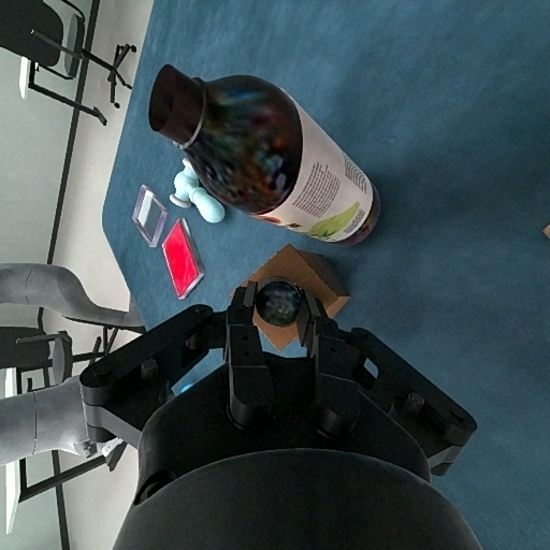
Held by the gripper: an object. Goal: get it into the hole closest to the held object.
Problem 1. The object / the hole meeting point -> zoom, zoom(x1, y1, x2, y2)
zoom(210, 230, 320, 340)
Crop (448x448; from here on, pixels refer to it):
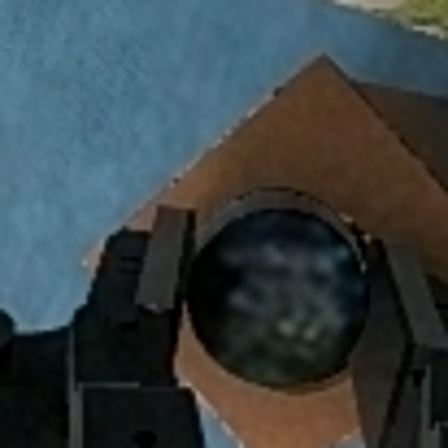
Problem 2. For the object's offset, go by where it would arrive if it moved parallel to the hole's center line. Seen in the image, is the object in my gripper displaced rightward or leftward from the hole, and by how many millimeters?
Leftward, 4.2 mm
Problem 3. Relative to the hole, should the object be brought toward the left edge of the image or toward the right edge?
It should be brought toward the right edge.
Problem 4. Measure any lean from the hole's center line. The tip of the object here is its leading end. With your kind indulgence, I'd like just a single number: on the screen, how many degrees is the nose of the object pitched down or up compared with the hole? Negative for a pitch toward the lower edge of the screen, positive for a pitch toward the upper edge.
+15°
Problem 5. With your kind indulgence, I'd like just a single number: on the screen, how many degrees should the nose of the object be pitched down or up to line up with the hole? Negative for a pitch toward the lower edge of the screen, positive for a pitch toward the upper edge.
-15°
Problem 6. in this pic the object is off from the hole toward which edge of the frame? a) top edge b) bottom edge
a
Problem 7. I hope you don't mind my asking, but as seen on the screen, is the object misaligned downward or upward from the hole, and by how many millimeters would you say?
Upward, 5.1 mm
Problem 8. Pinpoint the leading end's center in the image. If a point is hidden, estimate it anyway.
(274, 270)
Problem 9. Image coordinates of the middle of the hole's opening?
(297, 297)
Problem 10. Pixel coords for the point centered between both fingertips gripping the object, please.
(274, 290)
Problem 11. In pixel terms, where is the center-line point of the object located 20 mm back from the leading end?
(278, 305)
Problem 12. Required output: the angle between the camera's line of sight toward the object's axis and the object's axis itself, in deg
16°
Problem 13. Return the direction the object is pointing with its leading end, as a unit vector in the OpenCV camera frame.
[-0.03, -0.19, 0.98]
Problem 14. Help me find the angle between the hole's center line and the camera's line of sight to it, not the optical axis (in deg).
3°
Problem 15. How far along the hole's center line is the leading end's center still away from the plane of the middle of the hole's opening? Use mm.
Unclear when looking along the axis: roughly 0 to 9 mm. A side view would help.
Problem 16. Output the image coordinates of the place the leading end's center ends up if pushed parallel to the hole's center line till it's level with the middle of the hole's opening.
(274, 269)
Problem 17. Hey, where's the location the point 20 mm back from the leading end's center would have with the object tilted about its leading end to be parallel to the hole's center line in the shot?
(272, 273)
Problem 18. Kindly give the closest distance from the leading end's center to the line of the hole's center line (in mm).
6.6 mm
